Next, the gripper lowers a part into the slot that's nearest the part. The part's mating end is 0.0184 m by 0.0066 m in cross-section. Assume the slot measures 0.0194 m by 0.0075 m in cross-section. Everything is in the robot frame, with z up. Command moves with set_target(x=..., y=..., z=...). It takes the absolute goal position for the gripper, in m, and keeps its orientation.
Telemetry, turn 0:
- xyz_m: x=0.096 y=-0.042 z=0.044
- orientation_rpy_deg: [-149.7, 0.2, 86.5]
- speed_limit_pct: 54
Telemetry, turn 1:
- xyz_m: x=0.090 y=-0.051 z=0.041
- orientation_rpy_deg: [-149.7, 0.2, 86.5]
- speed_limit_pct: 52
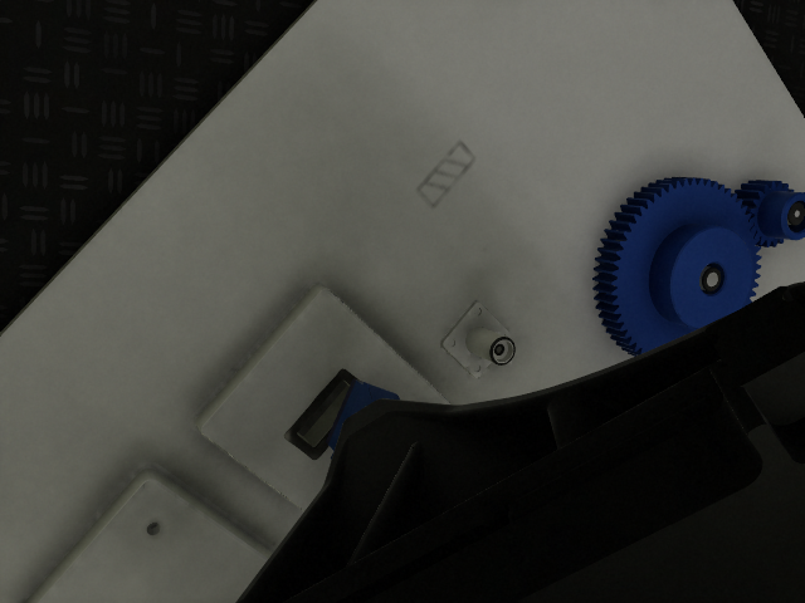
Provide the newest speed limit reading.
52%
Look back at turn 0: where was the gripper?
x=0.096 y=-0.042 z=0.044
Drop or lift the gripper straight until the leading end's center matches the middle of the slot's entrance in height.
set_target(x=0.090, y=-0.051, z=0.032)
